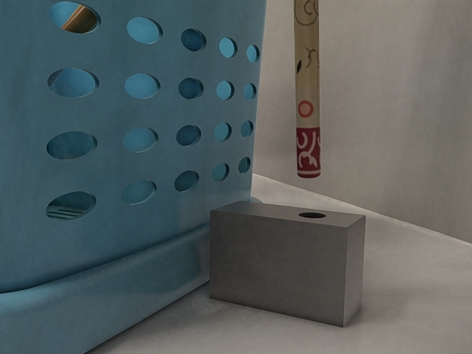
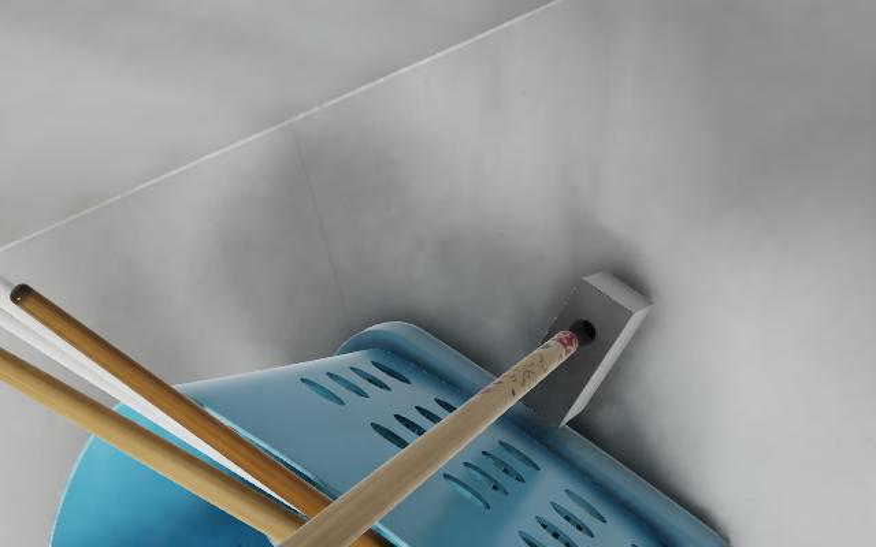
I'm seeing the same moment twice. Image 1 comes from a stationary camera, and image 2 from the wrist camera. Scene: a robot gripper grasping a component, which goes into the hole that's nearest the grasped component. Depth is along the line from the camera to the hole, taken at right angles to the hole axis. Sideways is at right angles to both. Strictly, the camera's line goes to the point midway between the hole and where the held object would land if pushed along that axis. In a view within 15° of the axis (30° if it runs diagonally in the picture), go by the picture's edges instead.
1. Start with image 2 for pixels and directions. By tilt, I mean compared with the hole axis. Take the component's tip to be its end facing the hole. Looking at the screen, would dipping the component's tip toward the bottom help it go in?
Yes
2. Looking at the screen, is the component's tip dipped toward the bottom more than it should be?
No
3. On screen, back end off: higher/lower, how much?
Lower, 4°
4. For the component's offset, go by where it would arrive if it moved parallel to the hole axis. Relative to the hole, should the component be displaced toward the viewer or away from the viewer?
Toward the viewer
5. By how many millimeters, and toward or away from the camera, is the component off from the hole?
1.7 mm away from the camera.
